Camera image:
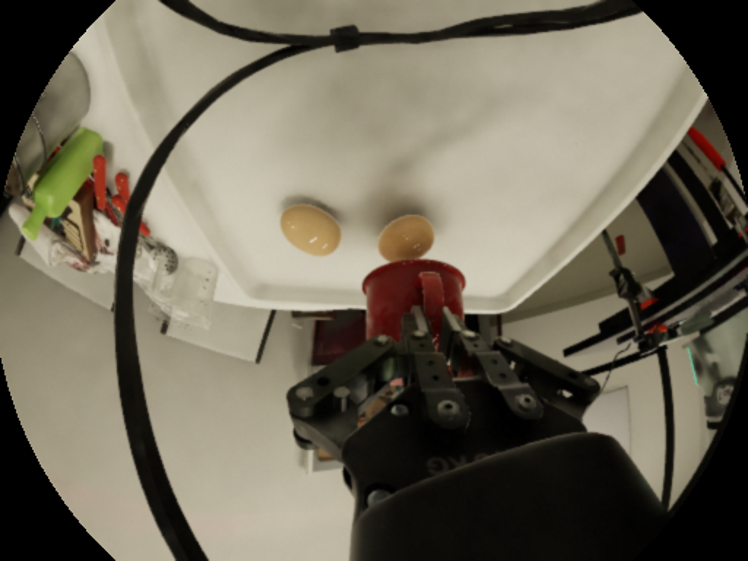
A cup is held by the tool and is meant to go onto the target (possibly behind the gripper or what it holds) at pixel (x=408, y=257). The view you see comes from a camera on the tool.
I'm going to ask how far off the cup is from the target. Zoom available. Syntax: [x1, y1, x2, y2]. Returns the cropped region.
[340, 210, 490, 360]
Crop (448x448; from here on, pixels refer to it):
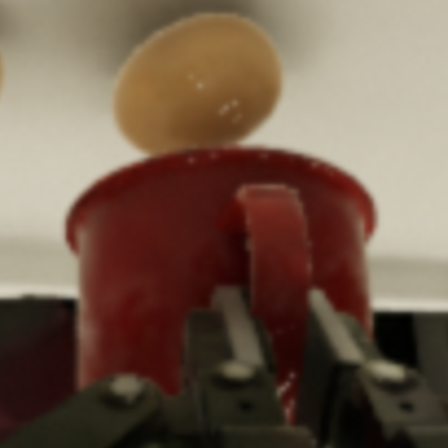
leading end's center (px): x=219, y=225
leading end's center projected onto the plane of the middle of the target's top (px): x=215, y=144
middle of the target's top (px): x=205, y=141
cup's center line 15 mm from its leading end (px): x=222, y=271
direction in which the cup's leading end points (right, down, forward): [0.02, -0.88, 0.48]
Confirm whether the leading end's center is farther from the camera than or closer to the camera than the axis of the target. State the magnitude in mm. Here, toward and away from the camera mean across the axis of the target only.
Unclear from this view: somewhere between 7 mm closer and 5 mm farther. I'd look again from closer, or from another side.
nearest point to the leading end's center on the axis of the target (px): x=209, y=223
